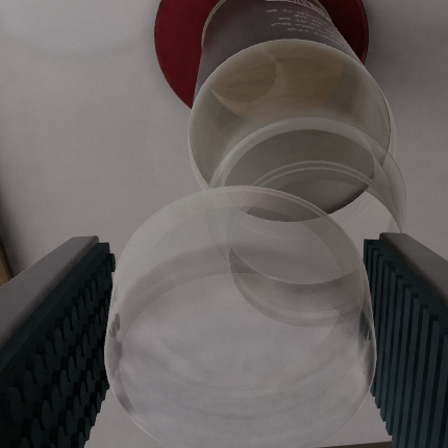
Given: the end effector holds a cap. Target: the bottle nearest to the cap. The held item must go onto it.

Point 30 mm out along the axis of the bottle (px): (334, 349)
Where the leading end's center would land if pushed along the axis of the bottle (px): (240, 249)
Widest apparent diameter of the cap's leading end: 253 px
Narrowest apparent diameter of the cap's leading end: 208 px
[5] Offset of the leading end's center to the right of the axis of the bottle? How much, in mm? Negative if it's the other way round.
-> -13.9
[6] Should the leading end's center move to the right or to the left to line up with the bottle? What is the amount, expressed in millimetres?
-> Right, 13.9 mm
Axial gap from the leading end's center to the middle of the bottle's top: 16.2 mm
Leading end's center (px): (240, 297)
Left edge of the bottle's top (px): (225, 259)
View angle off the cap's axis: 34.0°
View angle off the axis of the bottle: 30.7°
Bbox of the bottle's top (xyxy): [226, 169, 403, 320]
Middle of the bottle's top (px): (315, 250)
